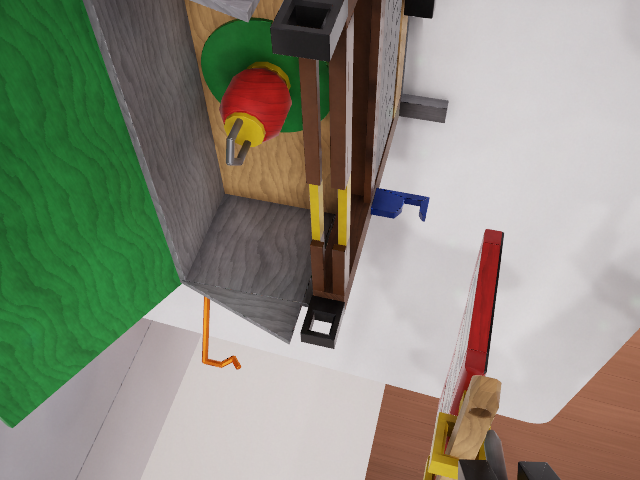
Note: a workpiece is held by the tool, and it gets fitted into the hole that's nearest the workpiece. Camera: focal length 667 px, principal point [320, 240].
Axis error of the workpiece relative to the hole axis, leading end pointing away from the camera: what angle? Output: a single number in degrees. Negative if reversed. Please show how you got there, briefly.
Leading end at [490, 430]
10 mm back along its center line: [495, 461]
If it were straight, that would be at [487, 462]
The difference has a component of 1.4 px towards the camera
At about 1.23 px/mm, that's 1.4 / 1.23 = 1.1 mm
Its back end leans asin(1.1 / 10) = 6° that way, so its leading end points away from the camera
Answer: 6
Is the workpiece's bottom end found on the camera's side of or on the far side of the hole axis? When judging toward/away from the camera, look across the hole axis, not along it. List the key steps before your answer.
Leading end at [490, 430], hole at [480, 412]
Gap along the axis ≈ 3.3 mm
Pushed straight in, it lands at [491, 420]
Its miss has a component of 5.8 px away from the camera
Scale that way ≈ 1.35 px/mm
Offset = 5.8 / 1.35 = 4.3 mm
Answer: Far side
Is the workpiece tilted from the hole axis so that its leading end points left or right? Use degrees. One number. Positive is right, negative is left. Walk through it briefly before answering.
Leading end at [490, 430]
10 mm back along its center line: [495, 461]
If it were straight, that would be at [487, 462]
The difference has a component of 8.2 px right
At about 3.49 px/mm, that's 8.2 / 3.49 = 2.3 mm
Its back end leans asin(2.3 / 10) = 13° that way, so its leading end points left
Answer: -13
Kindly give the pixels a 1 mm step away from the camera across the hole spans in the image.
1.4
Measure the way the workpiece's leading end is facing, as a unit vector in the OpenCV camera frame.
[0.04, -0.70, 0.71]
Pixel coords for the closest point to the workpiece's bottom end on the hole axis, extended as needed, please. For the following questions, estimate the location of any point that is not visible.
[479, 422]
